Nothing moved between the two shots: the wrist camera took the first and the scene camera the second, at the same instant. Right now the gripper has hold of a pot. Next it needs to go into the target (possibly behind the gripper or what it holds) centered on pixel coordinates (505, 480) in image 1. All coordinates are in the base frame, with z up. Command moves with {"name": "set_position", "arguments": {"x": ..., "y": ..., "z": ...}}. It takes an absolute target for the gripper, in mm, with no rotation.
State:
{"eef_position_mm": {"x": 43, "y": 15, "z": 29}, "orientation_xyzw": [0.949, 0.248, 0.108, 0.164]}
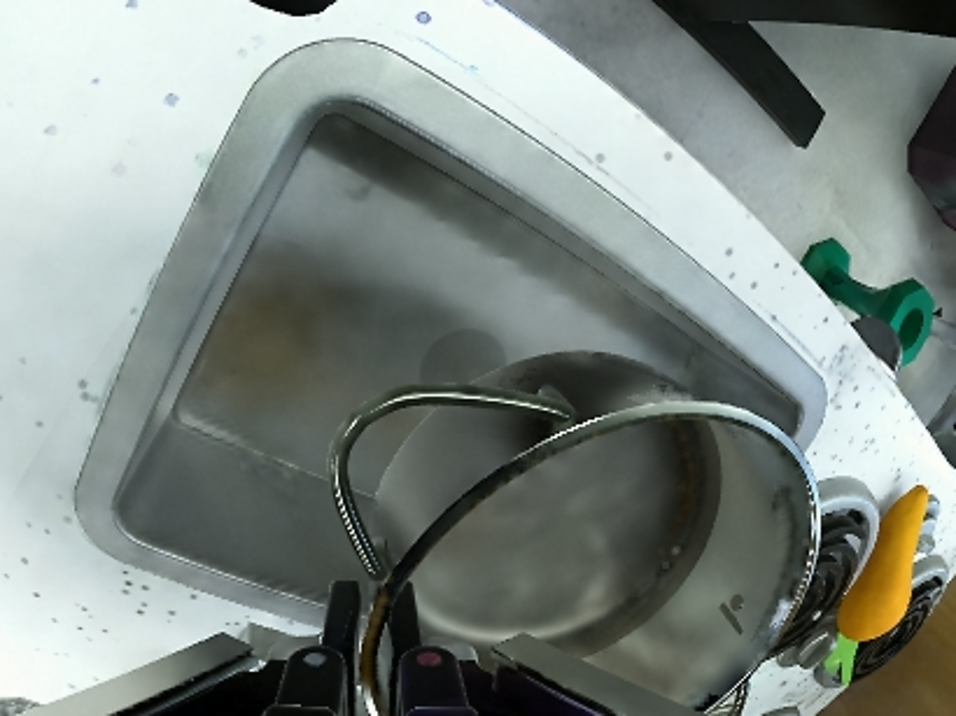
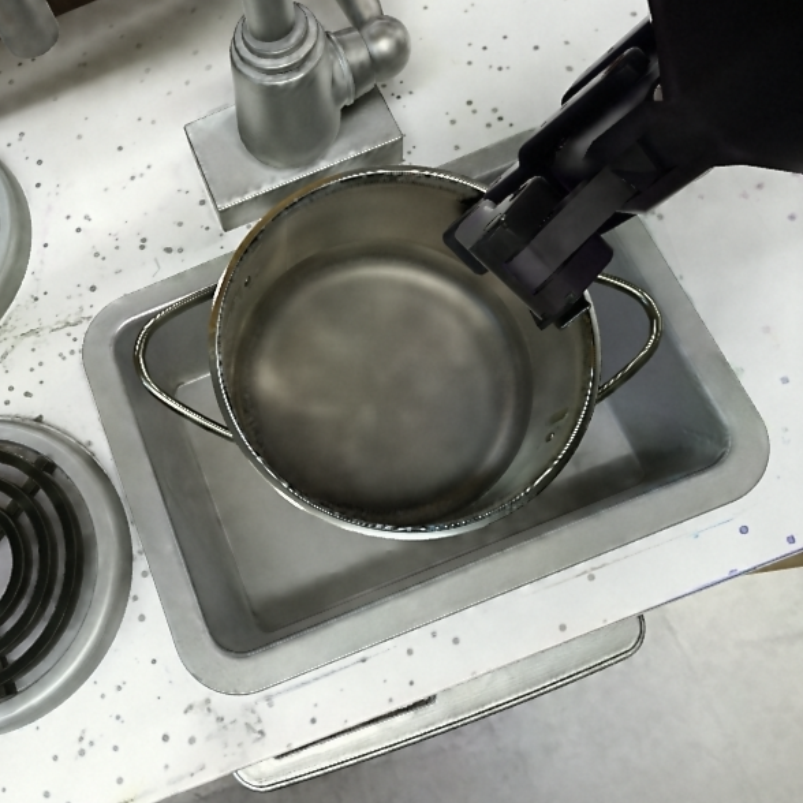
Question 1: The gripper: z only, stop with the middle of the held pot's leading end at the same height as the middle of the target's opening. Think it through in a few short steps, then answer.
Now at {"x": 43, "y": 15, "z": 29}
Move by {"x": 0, "y": 0, "z": -14}
x: 43 + 0 = 43
y: 15 + 0 = 15
z: 29 - 14 = 15
Final answer: {"name": "set_position", "arguments": {"x": 43, "y": 15, "z": 15}}
